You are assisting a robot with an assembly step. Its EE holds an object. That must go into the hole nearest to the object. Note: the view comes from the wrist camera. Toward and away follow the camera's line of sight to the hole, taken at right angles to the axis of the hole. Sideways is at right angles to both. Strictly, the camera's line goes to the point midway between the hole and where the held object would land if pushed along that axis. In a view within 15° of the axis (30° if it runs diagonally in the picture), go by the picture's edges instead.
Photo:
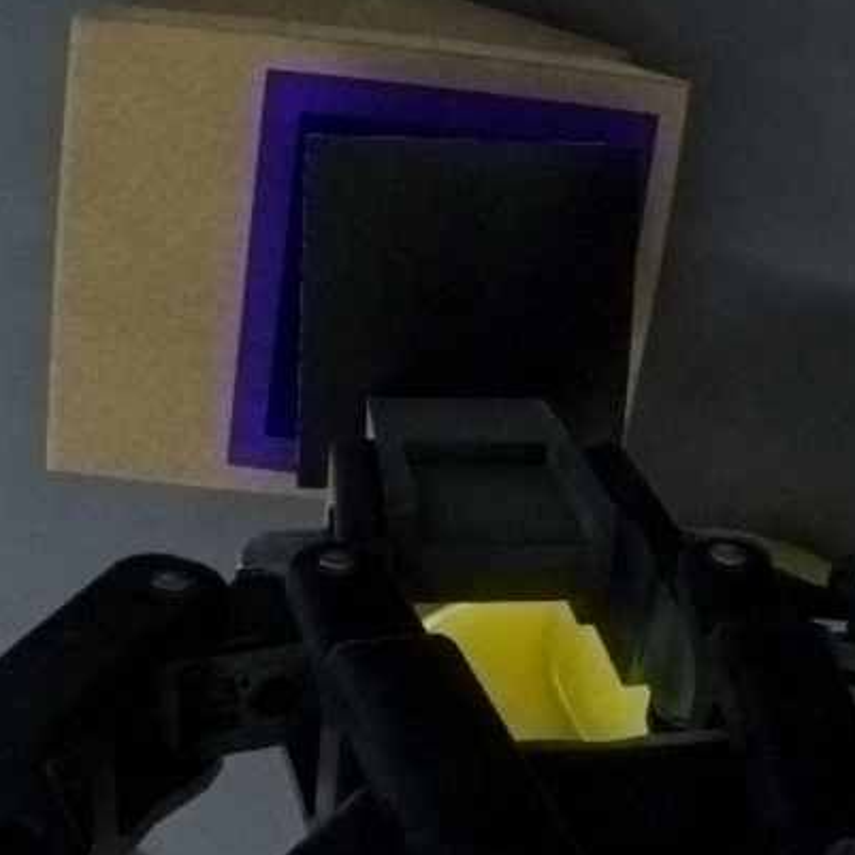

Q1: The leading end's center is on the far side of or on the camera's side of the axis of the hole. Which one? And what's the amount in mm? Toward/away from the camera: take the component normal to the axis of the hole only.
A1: 0 mm

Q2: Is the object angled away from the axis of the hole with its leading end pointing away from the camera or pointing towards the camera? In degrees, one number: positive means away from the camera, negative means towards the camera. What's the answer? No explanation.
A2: 4

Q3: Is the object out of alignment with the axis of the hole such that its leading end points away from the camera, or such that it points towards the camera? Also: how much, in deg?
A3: 4° away

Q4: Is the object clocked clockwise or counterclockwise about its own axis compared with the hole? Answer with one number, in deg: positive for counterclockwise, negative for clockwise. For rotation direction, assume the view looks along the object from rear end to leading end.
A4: 5

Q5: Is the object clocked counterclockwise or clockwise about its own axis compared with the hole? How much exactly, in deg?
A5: 5° counterclockwise
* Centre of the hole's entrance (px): (441, 296)
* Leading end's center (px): (466, 312)
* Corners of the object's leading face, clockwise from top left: (305, 134), (636, 145), (607, 472), (296, 471)
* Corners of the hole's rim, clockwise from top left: (299, 111), (621, 147), (563, 460), (263, 438)
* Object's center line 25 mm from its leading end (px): (490, 353)
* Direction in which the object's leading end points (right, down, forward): [0.03, -0.16, 0.99]
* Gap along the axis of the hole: 14 mm
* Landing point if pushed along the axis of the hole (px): (453, 289)
